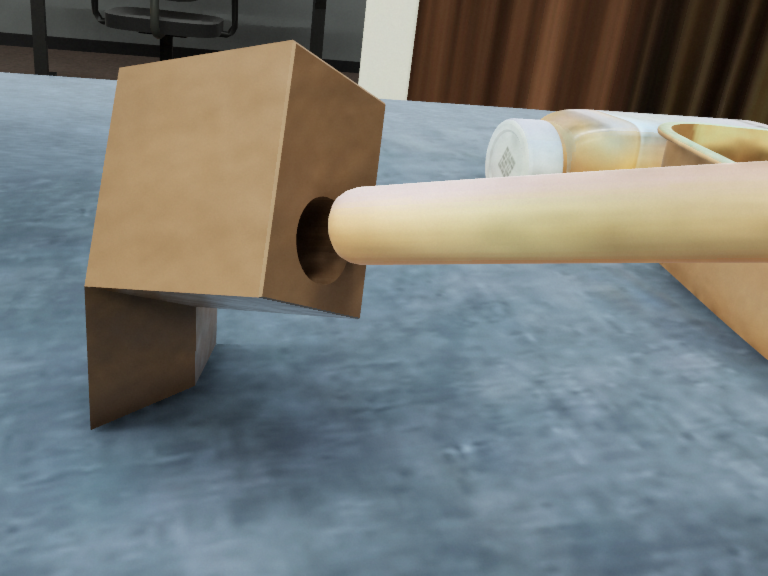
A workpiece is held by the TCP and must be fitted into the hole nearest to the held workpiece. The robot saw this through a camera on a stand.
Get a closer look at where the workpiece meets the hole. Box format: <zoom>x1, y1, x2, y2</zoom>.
<zoom>250, 90, 610, 450</zoom>
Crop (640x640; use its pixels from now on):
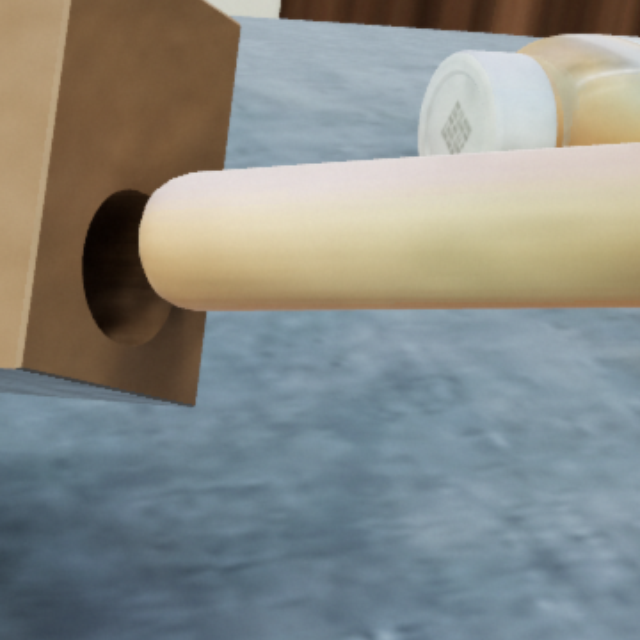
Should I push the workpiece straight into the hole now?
No. Move the workpiece 0.0028 m toward the bottom of the picture and 0.0036 m nearer to the camera. Then guide it straight in.
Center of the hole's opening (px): (132, 268)
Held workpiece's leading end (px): (162, 243)
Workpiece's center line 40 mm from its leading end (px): (505, 232)
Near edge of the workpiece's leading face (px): (128, 242)
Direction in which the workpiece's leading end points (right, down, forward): [-0.85, -0.02, 0.52]
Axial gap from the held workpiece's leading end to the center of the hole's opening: 0.0015 m
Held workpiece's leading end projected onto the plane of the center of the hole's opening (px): (151, 243)
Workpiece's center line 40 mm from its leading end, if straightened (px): (504, 243)
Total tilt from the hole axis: 2 degrees
